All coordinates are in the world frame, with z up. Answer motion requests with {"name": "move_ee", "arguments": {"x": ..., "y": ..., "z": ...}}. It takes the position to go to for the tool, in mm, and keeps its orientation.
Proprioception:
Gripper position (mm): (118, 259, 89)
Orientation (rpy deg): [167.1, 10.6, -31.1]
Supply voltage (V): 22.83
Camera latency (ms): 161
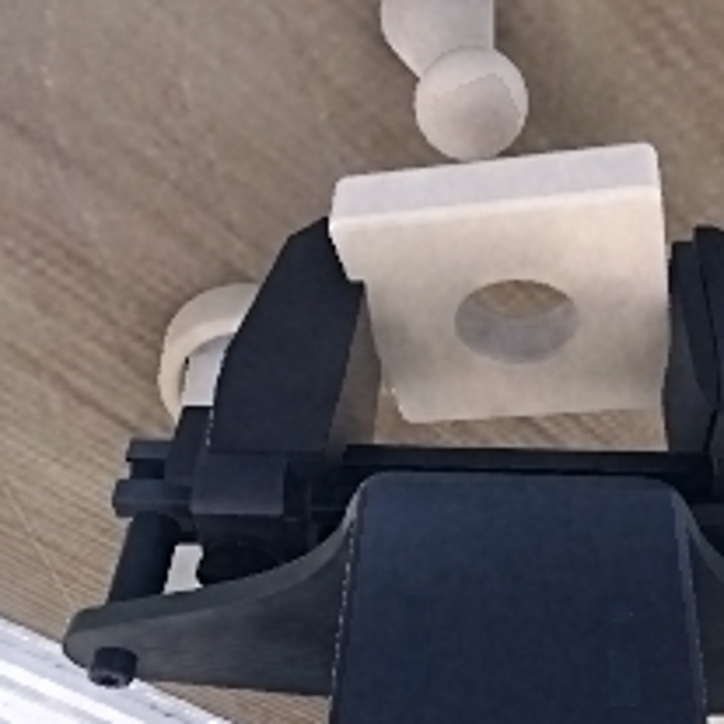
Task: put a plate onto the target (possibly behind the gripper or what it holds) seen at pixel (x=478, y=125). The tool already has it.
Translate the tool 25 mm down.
{"name": "move_ee", "arguments": {"x": 118, "y": 259, "z": 64}}

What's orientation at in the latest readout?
[167.1, 10.6, -31.1]

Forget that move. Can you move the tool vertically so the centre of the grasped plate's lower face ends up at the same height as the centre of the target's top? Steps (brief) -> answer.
Now at (118, 259, 89)
Move by (0, 0, -32)
x: 118 + 0 = 118
y: 259 + 0 = 259
z: 89 - 32 = 57
=> {"name": "move_ee", "arguments": {"x": 118, "y": 259, "z": 57}}
